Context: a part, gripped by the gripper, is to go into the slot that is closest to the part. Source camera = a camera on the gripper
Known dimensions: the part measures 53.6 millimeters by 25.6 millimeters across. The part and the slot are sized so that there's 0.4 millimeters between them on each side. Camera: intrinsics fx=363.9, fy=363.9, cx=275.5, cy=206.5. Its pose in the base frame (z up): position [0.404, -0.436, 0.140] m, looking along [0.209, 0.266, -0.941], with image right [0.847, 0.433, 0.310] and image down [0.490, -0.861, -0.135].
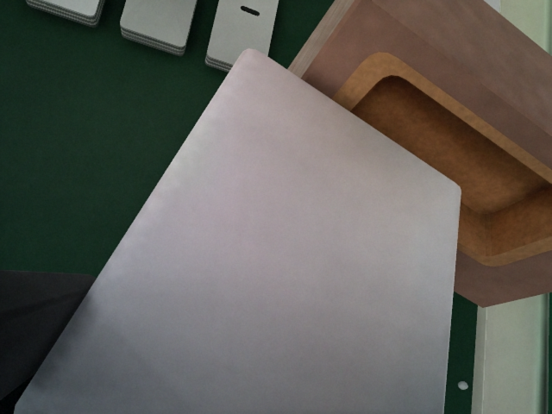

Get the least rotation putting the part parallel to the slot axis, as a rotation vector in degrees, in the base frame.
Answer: [-4, 0, -1]
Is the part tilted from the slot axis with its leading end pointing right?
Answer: yes
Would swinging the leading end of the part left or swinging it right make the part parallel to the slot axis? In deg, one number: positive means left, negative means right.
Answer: 2
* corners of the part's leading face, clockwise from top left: x=246, y=40, x=468, y=190, x=386, y=228, x=208, y=121
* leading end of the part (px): x=330, y=153
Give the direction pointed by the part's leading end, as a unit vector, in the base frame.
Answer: [-0.01, 0.96, -0.28]
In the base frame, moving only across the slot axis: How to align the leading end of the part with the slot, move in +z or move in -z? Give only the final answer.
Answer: +z
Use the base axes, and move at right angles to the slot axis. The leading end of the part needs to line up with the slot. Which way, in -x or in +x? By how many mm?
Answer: +x, 24 mm
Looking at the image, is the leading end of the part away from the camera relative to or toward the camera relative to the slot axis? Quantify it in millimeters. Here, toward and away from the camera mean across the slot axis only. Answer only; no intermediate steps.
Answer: toward, 5 mm
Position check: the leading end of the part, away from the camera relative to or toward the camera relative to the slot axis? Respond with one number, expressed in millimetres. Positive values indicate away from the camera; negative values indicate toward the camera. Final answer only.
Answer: -5
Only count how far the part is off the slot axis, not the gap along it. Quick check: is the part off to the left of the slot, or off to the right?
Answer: It's off to the left.
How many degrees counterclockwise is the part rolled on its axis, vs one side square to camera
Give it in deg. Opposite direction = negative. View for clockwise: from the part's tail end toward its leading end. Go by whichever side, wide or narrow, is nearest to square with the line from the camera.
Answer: -21
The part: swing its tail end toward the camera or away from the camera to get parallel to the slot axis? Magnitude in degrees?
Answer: toward, 4 degrees
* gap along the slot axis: 1 mm
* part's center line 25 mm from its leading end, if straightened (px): x=301, y=246
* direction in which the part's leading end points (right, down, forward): [0.32, -0.80, 0.51]
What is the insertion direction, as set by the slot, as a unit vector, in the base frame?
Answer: [0.00, 0.94, -0.34]
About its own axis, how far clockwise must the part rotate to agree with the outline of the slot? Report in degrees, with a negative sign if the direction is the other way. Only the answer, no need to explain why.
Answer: -1
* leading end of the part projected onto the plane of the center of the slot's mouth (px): x=331, y=150
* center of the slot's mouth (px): x=447, y=183
